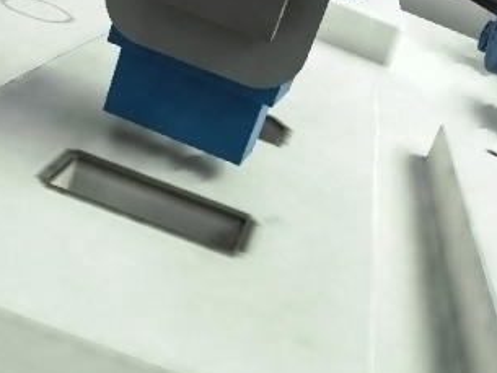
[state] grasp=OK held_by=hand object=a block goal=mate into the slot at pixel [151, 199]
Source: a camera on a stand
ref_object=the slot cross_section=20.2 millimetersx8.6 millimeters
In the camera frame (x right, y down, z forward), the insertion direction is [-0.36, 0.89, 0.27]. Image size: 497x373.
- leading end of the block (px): (179, 131)
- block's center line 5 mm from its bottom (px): (192, 95)
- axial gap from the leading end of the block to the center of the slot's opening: 3.1 mm
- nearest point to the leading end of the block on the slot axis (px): (160, 174)
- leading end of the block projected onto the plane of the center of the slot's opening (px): (171, 153)
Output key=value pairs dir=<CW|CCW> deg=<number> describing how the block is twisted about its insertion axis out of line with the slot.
dir=CW deg=4.3
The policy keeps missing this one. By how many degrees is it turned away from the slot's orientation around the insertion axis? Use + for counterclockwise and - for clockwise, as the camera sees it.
-4.3°
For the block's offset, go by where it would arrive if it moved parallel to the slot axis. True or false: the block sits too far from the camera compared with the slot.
True
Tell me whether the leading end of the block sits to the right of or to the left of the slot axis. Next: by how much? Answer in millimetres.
right, 0.5 mm
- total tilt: 0.1 deg
